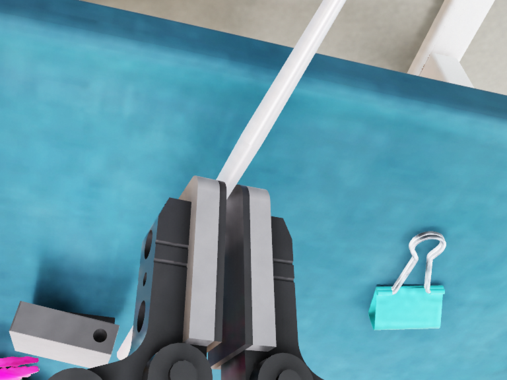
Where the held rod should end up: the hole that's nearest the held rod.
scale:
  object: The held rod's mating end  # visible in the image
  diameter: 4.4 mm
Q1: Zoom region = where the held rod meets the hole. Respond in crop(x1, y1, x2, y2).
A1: crop(80, 280, 180, 380)
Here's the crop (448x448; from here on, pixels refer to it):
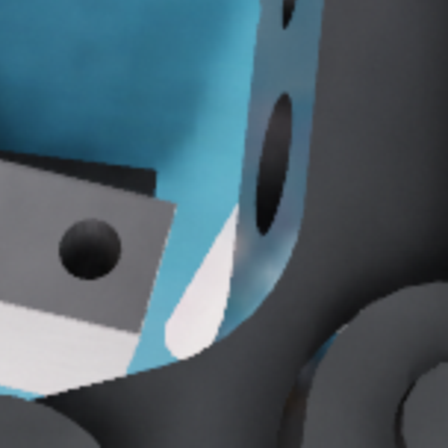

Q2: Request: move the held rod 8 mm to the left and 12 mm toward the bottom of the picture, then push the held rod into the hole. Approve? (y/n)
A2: No. That move goes the wrong way. Swing the held rod's rear end 7° to the left and 12° toward the bottom of the picture, pivoting on its leading end. Move the held rod 8 mm to the left and 12 mm toward the top of the picture. Then slide it straight in.

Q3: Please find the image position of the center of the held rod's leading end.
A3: (190, 338)

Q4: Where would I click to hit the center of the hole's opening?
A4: (90, 249)

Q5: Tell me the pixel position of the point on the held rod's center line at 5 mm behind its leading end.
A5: (205, 313)

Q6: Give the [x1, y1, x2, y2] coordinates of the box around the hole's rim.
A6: [59, 219, 121, 279]

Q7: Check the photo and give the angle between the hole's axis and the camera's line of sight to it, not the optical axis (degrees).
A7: 12

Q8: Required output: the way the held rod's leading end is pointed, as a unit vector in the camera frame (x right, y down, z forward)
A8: [-0.39, 0.59, 0.71]

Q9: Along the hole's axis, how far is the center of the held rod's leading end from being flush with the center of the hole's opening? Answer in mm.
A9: Hard to tell when looking along the axis: probably 5 to 31 mm. A side view would help.

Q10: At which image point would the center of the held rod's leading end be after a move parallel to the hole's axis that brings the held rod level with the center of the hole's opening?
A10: (165, 389)
